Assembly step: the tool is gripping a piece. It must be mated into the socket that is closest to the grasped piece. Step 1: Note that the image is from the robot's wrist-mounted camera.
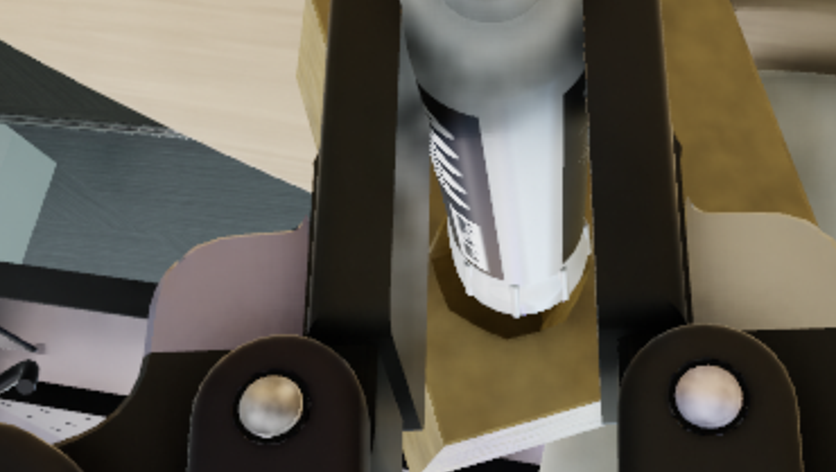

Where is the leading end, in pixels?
(520, 249)

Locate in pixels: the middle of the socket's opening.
(510, 258)

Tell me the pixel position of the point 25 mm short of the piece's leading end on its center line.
(515, 200)

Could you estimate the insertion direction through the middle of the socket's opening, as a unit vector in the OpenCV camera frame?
[-0.16, 0.35, 0.92]

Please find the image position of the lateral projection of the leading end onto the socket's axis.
(518, 246)

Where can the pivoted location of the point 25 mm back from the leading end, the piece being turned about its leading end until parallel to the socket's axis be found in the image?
(557, 193)

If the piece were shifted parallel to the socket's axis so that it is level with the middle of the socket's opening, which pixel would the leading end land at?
(512, 262)

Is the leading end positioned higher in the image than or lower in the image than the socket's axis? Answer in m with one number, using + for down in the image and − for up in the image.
0.0005

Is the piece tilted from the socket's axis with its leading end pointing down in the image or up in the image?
up

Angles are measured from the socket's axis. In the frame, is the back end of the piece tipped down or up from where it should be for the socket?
down
